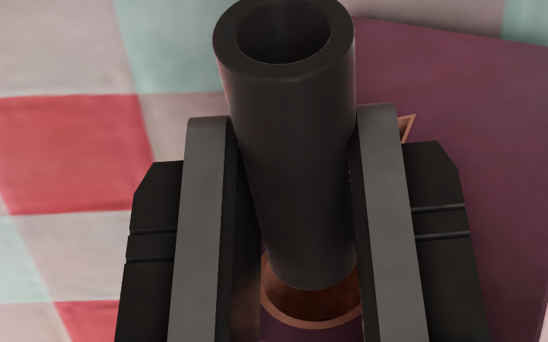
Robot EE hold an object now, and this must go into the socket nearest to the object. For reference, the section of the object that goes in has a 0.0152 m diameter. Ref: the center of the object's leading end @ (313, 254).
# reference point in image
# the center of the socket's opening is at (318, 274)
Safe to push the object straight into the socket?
Not yet. Tilt the object's back end 3 deg away from the camera, pivoting on its leading end. Then guide it straight in.
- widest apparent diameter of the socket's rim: 111 px
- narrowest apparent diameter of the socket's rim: 89 px
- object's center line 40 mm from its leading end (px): (287, 60)
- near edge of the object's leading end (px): (319, 292)
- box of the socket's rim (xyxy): [263, 231, 373, 321]
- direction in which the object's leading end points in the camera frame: [0.05, 0.62, 0.79]
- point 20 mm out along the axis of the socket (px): (305, 191)
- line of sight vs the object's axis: 35 deg
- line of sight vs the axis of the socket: 36 deg
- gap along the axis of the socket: 5.4 mm
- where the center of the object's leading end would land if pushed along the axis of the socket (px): (316, 275)
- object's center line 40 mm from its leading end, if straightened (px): (282, 51)
